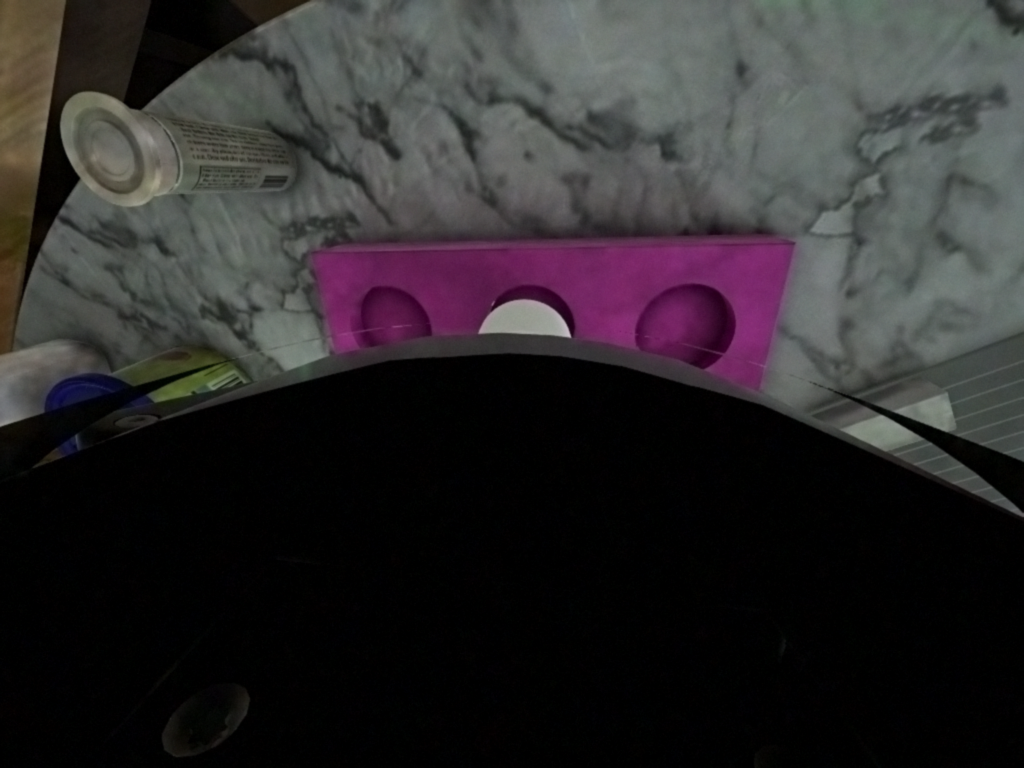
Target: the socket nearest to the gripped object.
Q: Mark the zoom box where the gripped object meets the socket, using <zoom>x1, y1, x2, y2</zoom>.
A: <zoom>420, 230, 610, 420</zoom>
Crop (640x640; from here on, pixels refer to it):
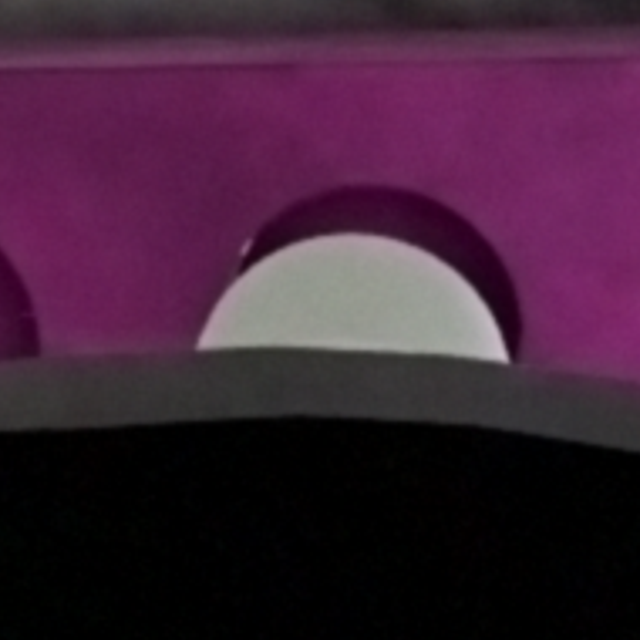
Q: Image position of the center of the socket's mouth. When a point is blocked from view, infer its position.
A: (368, 337)
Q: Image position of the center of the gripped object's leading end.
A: (350, 388)
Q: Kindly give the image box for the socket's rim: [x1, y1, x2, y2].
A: [220, 184, 521, 476]
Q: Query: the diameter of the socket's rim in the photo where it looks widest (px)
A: 303
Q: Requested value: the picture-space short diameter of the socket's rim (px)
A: 288
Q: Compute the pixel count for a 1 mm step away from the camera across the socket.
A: 6.4
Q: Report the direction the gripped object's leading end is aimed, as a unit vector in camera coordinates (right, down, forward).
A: [0.05, -0.44, 0.90]
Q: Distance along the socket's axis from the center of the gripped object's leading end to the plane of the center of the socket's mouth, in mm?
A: 17.2 mm
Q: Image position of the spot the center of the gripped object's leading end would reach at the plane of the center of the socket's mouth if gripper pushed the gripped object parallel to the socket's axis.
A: (365, 348)
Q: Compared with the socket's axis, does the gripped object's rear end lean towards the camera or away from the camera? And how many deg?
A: 2° towards
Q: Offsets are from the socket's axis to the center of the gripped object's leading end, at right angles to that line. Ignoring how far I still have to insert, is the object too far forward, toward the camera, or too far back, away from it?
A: It's too far back.
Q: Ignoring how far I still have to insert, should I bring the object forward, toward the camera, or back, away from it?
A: I should bring it forward.
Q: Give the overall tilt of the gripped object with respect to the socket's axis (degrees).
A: 6
